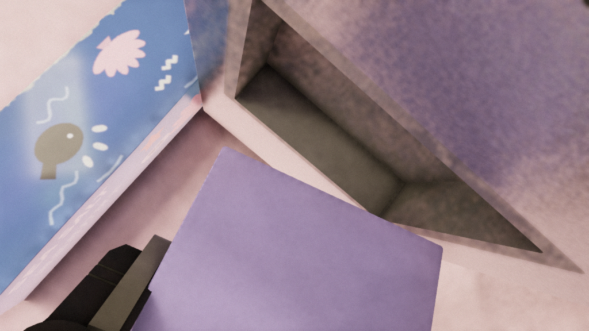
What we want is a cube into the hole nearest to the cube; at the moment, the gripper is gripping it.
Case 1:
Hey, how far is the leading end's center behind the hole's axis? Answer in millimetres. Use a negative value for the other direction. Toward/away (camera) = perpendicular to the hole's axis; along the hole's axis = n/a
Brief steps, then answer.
Leading end at [297, 222], hole at [341, 152]
Gap along the axis ≈ 21.4 mm
Pushed straight in, it lands at [333, 176]
Its miss has a component of 23.7 px away from the viewer
Scale that way ≈ 0.77 px/mm
Offset = 23.7 / 0.77 = 30.8 mm
Answer: +30.8
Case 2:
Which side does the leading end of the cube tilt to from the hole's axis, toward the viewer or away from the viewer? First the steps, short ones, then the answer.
If it were straight, the cube would be seen about 87° from end-on
It's seen about 72° from end-on
Its tail end leans 87 - 72 = 15° toward the viewer, so its leading end points away from the viewer
Answer: away
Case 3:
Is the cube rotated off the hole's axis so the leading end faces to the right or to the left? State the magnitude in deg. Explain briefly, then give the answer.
Leading end at [297, 222]
30 mm back along its center line: [268, 308]
If it were straight, that would be at [243, 292]
The difference has a component of 28.1 px to the right
At about 3.06 px/mm, that's 28.1 / 3.06 = 9.2 mm
Its tail end leans asin(9.2 / 30) = 18° that way, so its leading end points to the left
Answer: 18° left
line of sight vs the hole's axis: 73°
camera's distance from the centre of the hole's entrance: 10.3 cm
